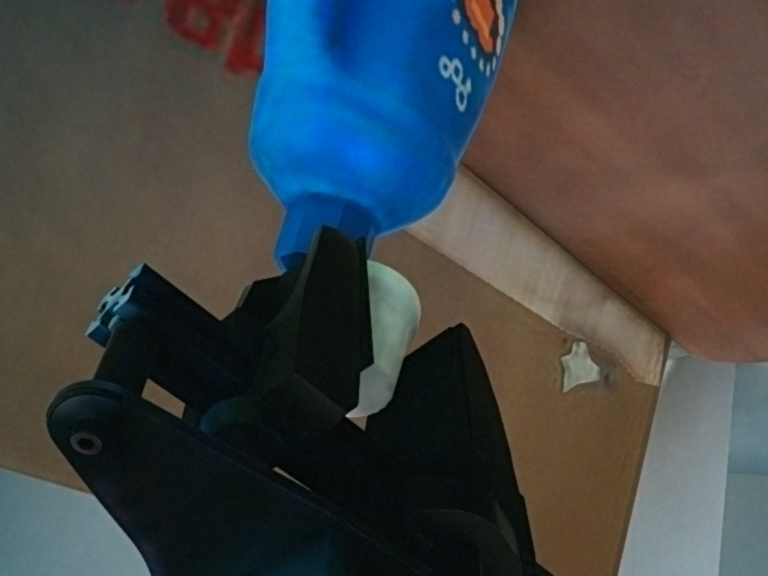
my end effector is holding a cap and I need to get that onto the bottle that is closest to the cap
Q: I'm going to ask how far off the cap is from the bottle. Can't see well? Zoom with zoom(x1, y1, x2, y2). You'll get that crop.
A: zoom(220, 160, 510, 450)
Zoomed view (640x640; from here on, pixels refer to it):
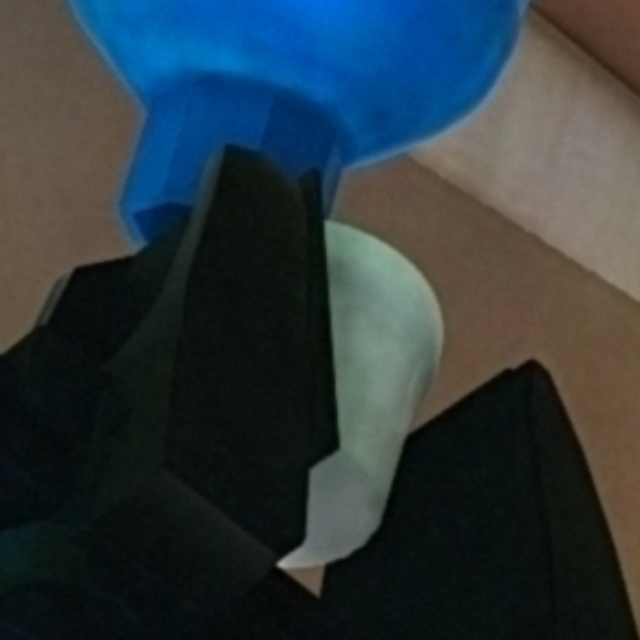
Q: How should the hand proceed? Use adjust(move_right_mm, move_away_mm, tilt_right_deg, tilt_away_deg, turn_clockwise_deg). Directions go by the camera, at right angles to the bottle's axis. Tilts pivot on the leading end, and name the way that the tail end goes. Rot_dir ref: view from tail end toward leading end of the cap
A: adjust(-10.8, 3.8, 0, 24, 0)
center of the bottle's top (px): [217, 242]
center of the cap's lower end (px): [312, 311]
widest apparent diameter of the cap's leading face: 266 px
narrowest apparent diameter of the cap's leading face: 185 px
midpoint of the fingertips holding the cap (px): [336, 355]
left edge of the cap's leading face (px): [183, 275]
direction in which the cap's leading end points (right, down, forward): [0.15, -0.69, 0.71]
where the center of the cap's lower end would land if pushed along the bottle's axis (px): [326, 259]
